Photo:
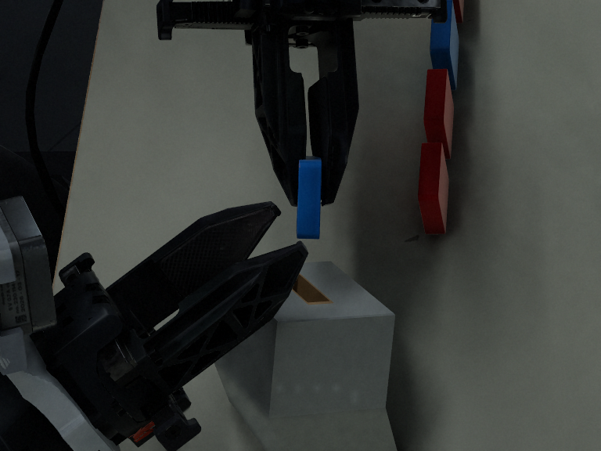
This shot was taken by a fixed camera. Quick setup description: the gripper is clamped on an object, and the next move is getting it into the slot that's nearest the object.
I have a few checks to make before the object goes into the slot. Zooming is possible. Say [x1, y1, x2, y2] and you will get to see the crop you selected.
[210, 110, 430, 330]
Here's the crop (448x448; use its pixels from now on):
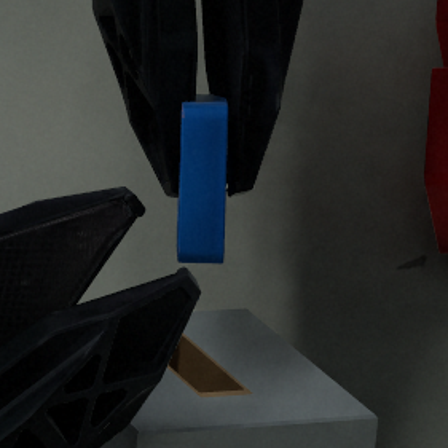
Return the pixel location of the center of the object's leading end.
x=199, y=255
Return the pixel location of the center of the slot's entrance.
x=190, y=363
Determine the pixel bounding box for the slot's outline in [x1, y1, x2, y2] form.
[137, 334, 245, 392]
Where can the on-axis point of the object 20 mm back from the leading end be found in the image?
x=202, y=158
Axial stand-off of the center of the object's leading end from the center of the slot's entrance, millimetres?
22.5 mm
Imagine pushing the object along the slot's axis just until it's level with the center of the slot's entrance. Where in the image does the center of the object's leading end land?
x=190, y=359
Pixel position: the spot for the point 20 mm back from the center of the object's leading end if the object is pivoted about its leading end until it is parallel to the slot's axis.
x=208, y=162
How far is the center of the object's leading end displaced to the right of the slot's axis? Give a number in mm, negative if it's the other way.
-0.1
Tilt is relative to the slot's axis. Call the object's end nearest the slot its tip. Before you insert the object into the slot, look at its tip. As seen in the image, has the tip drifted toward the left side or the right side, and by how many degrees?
The right side, 3.5 degrees
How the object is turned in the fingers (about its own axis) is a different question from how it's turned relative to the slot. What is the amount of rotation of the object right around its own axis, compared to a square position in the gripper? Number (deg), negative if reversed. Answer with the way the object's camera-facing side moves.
-14.1
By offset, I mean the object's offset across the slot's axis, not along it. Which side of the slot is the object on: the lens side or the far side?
the far side
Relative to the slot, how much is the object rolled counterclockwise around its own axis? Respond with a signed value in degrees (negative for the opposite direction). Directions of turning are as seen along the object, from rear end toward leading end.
-23.2
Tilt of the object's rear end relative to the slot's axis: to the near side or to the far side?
Far side
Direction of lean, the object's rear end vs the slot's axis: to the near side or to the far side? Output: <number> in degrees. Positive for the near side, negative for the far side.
-12.0
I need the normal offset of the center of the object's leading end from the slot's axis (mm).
2.3 mm
